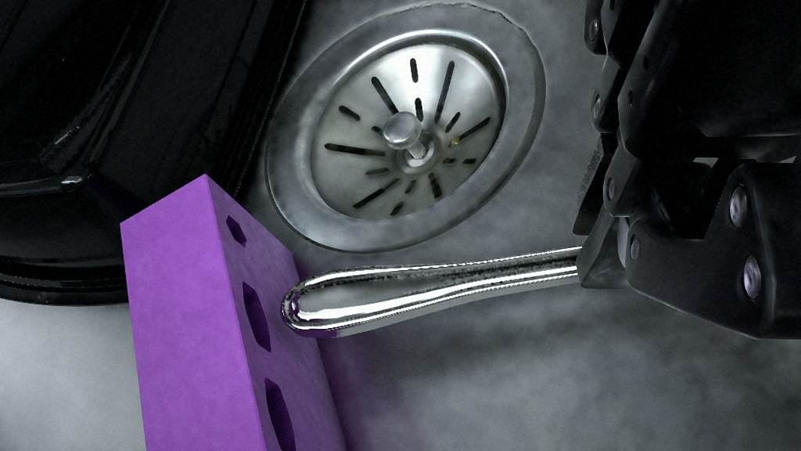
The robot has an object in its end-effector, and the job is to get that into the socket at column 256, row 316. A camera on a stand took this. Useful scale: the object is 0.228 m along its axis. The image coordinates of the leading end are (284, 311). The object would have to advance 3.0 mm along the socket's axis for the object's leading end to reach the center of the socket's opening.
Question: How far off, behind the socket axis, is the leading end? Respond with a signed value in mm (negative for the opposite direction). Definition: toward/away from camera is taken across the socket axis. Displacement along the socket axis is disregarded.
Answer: 14.5

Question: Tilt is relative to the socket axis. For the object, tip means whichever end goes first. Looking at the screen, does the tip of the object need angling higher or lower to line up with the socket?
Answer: Lower

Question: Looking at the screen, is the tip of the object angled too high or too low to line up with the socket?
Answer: Too high

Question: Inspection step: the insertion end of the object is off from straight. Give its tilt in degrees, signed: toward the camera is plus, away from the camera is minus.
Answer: -9°
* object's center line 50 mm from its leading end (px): (440, 286)
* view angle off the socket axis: 70°
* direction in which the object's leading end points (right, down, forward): [-0.94, 0.18, 0.29]
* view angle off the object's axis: 64°
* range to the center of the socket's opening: 23.8 cm
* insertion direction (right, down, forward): [-0.87, 0.48, 0.15]
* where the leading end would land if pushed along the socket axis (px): (275, 316)
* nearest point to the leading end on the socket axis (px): (265, 311)
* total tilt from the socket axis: 20°
